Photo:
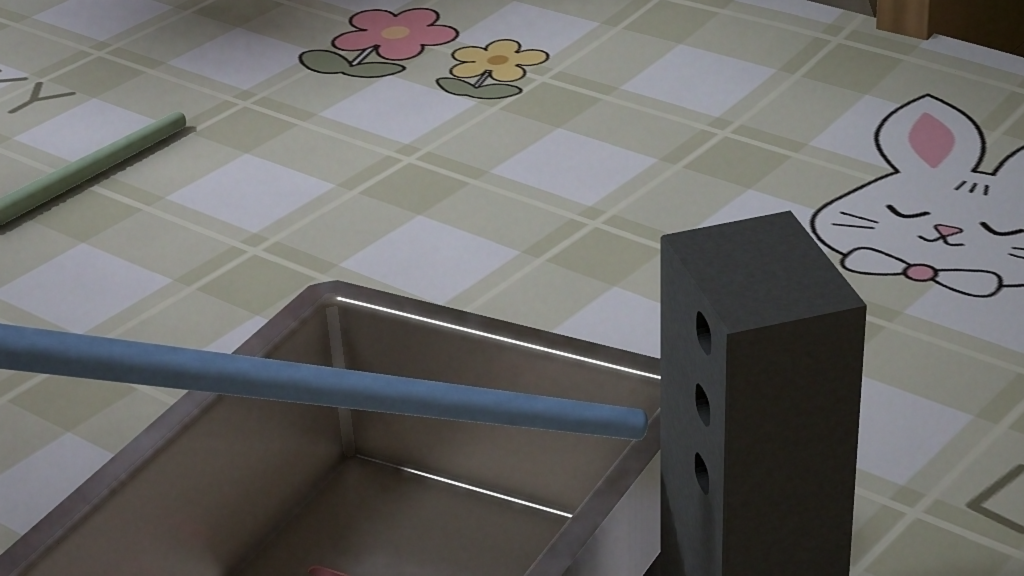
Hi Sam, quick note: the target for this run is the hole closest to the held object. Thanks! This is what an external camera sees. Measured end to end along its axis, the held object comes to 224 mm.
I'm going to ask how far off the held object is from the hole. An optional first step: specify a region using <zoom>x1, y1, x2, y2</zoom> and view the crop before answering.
<zoom>530, 296, 810, 576</zoom>
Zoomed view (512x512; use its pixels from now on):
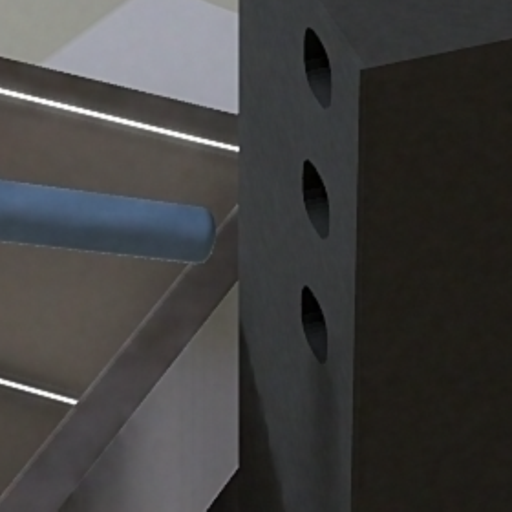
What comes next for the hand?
Tilt the held object's back end 19° down in the image, pivoting on its leading end. Move the held object 1.4 mm up in the image and 2.0 mm towards the camera. Then guide it straight in.
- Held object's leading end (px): [212, 237]
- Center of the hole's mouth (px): [315, 199]
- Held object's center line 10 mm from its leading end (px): [109, 224]
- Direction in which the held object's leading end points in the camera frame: [0.98, 0.13, 0.18]
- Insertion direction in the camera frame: [0.96, -0.19, 0.22]
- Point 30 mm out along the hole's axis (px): [12, 264]
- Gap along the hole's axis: 10.1 mm
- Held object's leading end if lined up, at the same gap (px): [214, 221]
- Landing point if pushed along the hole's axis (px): [312, 215]
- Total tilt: 19°
